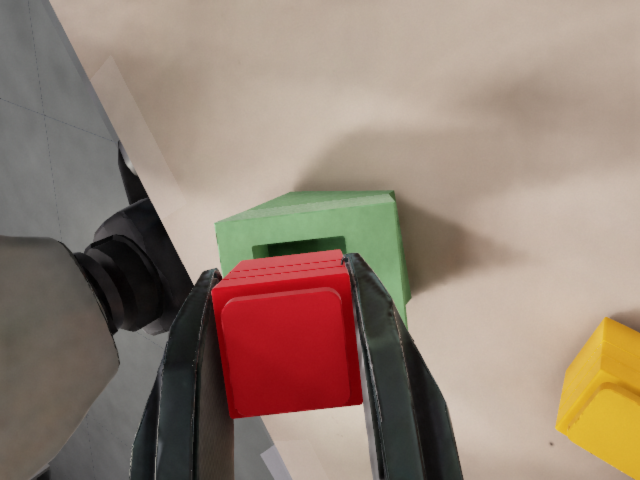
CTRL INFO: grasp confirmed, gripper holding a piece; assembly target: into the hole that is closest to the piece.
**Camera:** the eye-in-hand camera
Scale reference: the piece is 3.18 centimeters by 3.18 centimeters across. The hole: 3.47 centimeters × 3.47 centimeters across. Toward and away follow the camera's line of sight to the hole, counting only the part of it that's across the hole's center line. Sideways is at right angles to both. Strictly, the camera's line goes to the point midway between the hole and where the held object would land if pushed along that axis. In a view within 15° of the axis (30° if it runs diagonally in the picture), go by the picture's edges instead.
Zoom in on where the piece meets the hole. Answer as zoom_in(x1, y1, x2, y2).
zoom_in(180, 190, 380, 390)
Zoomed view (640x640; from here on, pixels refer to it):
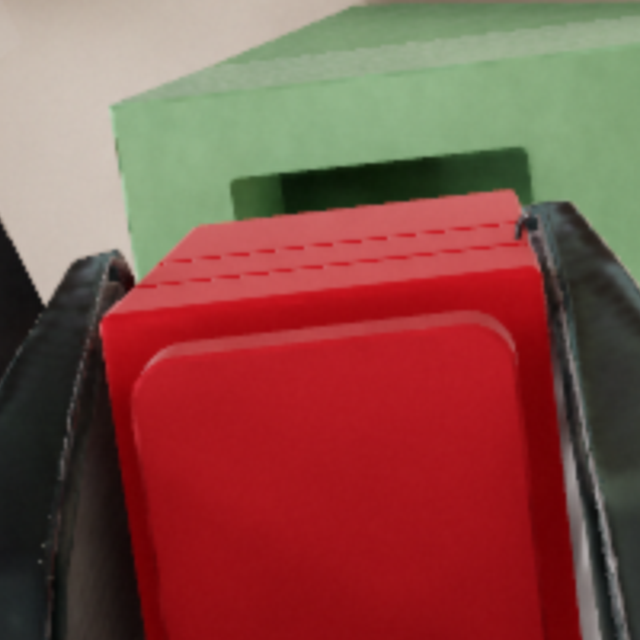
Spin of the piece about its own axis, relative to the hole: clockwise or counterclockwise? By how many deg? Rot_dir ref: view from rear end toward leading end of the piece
Clockwise, 1°
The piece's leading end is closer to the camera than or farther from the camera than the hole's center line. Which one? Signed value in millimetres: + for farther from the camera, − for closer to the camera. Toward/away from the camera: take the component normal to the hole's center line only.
-1.8
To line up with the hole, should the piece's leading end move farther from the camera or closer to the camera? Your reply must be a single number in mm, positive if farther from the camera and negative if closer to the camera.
+1.8
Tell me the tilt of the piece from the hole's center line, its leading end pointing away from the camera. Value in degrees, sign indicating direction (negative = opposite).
+4
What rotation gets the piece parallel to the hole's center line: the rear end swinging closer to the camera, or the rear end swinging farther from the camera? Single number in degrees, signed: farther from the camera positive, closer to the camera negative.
+4
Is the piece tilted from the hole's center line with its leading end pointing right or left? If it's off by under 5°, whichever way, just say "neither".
neither
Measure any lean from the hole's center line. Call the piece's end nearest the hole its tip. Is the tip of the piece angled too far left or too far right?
Too far left
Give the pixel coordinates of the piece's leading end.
[372, 366]
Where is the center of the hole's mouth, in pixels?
[395, 309]
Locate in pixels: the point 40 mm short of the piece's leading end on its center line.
[344, 515]
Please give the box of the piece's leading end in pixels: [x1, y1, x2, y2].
[189, 188, 551, 539]
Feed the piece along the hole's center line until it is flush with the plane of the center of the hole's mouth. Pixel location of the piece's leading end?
[405, 297]
